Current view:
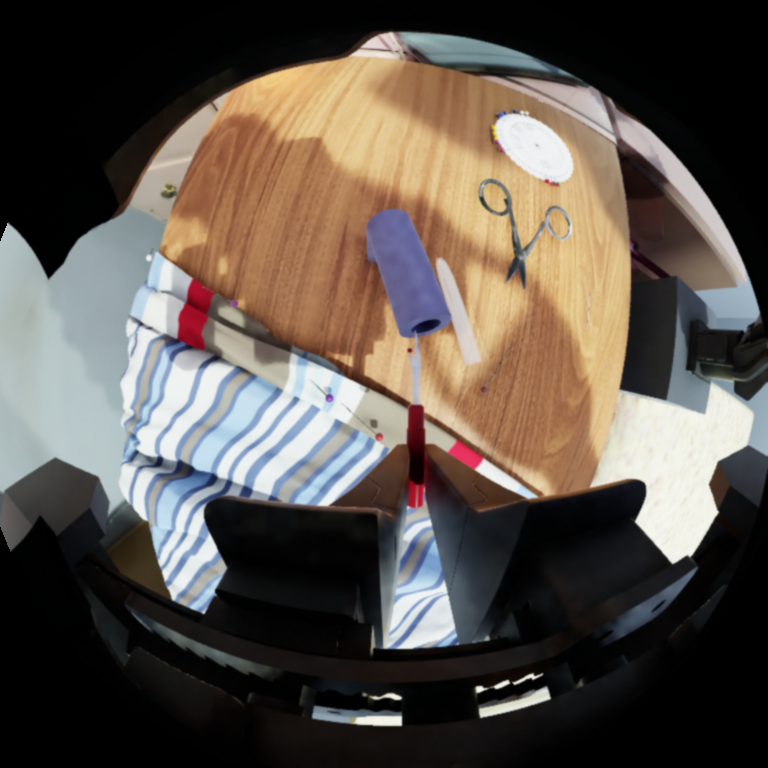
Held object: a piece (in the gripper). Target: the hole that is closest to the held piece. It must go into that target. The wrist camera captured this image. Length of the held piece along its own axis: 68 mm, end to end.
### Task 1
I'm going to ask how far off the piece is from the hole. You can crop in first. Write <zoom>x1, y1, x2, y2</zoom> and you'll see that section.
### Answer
<zoom>370, 290, 490, 410</zoom>
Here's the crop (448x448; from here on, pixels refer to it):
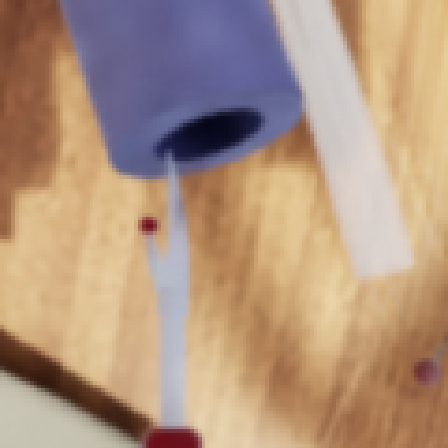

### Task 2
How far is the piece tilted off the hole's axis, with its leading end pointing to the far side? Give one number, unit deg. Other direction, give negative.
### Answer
-8

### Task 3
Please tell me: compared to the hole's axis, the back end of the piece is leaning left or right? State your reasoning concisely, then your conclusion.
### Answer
Leading end at [170, 152]
20 mm back along its center line: [173, 350]
If it were straight, that would be at [228, 339]
The difference has a component of 57.7 px left
At about 10.17 px/mm, that's 57.7 / 10.17 = 5.7 mm
Its back end leans asin(5.7 / 20) = 17° that way, so its leading end points right
=> left
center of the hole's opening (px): [208, 136]
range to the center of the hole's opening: 10.8 cm
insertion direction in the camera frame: [-0.26, -0.95, 0.19]

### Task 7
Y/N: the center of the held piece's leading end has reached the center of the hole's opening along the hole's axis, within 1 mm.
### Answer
yes
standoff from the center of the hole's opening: 0.7 mm
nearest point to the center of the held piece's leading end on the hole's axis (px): [210, 142]
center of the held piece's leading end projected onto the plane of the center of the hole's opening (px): [167, 145]
